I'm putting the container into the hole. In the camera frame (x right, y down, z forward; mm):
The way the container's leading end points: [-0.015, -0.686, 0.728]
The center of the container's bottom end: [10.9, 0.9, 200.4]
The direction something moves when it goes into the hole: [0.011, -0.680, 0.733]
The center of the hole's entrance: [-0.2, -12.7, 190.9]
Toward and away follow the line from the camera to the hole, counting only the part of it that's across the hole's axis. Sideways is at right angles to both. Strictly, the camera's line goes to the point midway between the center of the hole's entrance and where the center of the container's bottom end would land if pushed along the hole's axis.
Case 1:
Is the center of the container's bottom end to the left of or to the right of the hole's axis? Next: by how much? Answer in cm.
1.06 cm right
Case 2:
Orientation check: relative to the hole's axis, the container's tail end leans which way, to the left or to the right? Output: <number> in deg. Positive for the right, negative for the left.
1
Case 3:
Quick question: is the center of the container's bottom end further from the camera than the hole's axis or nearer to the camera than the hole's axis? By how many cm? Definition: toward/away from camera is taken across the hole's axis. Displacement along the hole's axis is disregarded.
1.67 cm further
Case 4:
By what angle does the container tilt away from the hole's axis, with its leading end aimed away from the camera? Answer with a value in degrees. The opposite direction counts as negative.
-1
